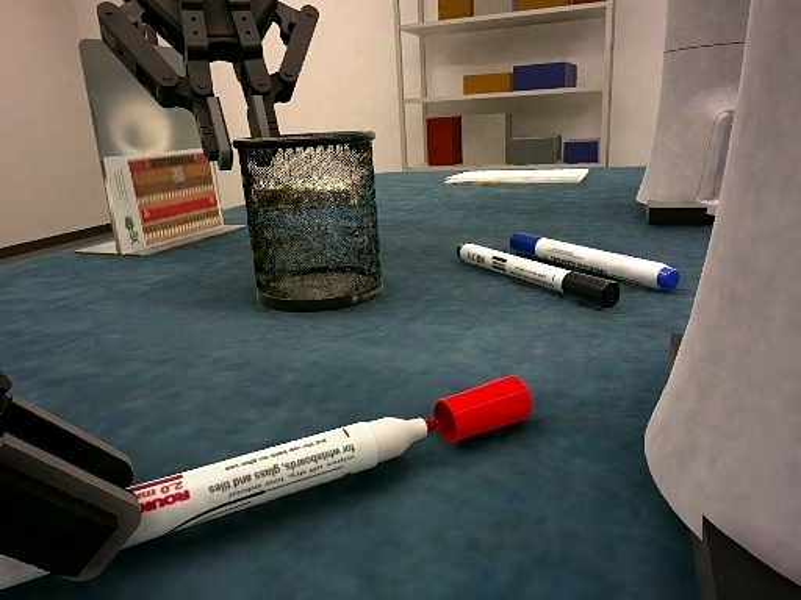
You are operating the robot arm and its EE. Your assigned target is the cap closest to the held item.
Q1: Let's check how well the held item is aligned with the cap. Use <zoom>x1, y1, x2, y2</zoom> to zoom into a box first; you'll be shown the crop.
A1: <zoom>340, 330, 500, 490</zoom>
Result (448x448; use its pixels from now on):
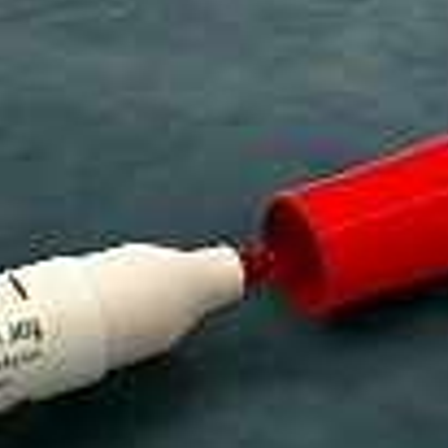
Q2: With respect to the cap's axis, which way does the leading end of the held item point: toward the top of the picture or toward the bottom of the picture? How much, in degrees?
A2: 1° down
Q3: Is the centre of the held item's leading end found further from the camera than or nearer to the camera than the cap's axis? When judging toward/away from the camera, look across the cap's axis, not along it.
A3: Nearer
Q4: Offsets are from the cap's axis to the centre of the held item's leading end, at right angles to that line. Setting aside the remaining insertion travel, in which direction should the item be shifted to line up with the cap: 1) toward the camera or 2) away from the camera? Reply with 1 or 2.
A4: 2
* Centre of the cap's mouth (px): [293, 254]
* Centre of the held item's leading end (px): [273, 259]
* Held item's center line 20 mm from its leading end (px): [127, 303]
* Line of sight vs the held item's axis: 63°
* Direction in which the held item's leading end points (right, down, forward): [0.88, -0.17, 0.45]
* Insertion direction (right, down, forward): [0.87, -0.19, 0.45]
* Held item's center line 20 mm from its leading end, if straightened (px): [128, 307]
